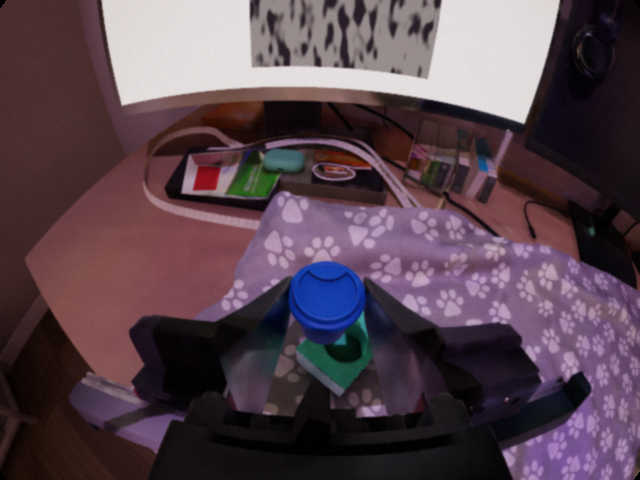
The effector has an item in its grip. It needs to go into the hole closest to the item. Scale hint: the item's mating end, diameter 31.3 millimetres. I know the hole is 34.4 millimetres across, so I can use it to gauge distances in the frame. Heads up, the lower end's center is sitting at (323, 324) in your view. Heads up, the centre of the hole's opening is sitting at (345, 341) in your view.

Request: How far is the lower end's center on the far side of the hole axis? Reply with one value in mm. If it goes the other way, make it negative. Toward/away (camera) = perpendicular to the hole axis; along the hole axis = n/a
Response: -9.1
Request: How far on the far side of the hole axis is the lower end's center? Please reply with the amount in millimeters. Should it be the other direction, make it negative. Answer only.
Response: -9.1
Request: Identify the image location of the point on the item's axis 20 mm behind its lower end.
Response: (324, 310)
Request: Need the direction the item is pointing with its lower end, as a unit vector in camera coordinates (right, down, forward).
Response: [-0.03, 0.64, 0.77]
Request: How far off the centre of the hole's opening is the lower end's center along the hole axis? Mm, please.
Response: 48.9 mm
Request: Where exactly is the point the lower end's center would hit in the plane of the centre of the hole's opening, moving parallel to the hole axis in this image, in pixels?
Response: (320, 347)
